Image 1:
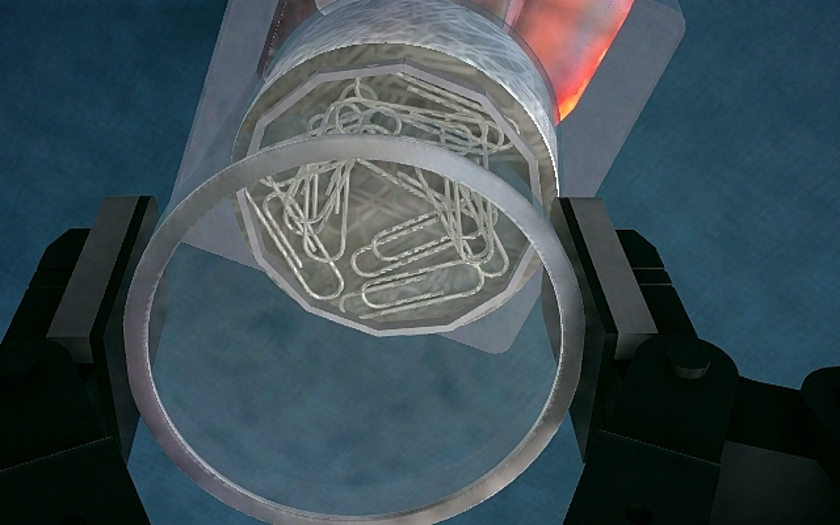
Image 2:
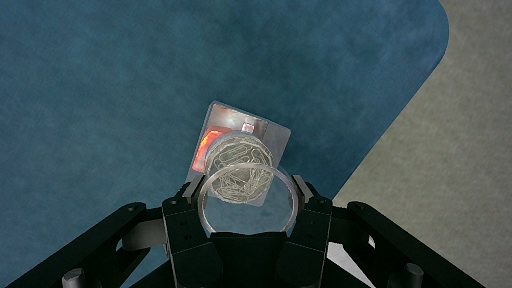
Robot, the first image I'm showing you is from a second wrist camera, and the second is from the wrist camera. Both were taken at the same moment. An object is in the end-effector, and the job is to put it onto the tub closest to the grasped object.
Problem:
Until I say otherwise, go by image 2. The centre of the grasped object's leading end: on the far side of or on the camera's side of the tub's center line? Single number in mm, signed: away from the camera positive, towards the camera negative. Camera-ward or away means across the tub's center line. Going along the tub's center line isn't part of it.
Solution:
+3
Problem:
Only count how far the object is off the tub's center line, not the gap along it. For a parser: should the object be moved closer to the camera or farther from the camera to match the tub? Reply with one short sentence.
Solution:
It should be moved closer to the camera.
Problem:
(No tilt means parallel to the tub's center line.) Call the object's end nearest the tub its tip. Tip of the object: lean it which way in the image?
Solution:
Left
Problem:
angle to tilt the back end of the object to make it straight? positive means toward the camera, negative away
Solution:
+3.9°
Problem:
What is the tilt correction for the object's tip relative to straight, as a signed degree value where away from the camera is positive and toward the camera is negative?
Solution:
+3.9°
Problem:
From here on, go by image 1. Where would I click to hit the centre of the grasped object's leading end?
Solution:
(357, 314)
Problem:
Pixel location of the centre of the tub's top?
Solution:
(389, 211)
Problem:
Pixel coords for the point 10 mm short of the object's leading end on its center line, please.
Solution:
(357, 349)
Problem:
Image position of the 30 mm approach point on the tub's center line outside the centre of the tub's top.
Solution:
(364, 307)
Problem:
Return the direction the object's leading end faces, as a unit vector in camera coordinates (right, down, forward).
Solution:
[-0.06, -0.43, 0.90]
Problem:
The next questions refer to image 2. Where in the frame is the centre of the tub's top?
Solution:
(241, 173)
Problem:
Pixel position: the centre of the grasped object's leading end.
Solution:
(248, 197)
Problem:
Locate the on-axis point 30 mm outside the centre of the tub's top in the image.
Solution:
(246, 189)
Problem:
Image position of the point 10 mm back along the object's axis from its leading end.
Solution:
(248, 206)
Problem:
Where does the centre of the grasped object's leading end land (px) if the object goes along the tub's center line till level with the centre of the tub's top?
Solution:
(241, 176)
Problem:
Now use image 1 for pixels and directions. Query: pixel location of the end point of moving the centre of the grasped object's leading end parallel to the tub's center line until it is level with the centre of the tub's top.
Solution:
(387, 197)
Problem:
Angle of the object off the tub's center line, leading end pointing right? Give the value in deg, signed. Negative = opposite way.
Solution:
-7.3
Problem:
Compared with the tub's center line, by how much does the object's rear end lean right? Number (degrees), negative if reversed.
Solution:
+7.3
